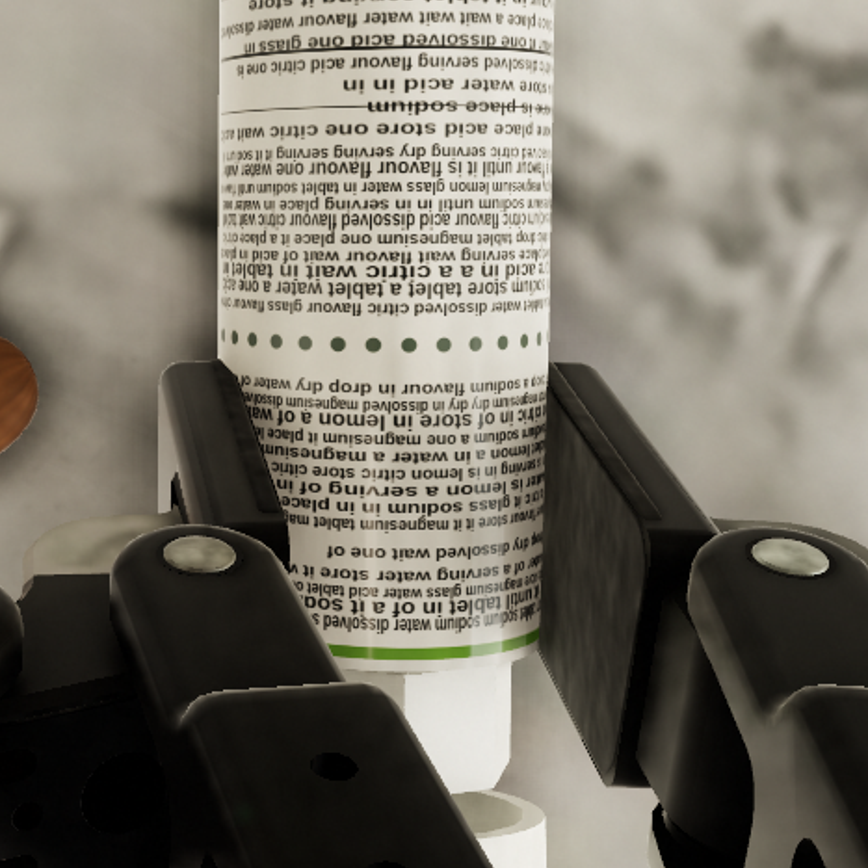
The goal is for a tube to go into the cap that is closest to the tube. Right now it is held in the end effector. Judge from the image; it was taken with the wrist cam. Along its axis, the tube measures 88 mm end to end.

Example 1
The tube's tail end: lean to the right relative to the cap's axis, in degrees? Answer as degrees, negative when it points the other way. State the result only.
1
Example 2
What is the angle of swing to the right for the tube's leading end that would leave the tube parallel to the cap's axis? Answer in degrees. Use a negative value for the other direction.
1
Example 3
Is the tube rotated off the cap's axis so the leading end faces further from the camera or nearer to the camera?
further
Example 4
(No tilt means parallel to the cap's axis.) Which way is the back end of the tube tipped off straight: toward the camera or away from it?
The back end is tipped toward the camera.
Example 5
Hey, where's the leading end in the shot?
(377, 759)
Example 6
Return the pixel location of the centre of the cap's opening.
(381, 806)
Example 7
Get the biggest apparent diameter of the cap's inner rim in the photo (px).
279
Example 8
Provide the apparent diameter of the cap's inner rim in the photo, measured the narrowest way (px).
56
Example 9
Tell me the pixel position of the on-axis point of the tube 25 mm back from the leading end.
(380, 486)
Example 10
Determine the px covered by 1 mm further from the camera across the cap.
2.2
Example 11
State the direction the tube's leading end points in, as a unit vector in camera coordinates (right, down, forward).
[0.00, 1.00, 0.07]
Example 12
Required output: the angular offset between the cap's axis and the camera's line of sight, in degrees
79
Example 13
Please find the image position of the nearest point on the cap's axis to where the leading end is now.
(380, 759)
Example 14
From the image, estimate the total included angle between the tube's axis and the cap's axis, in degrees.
7
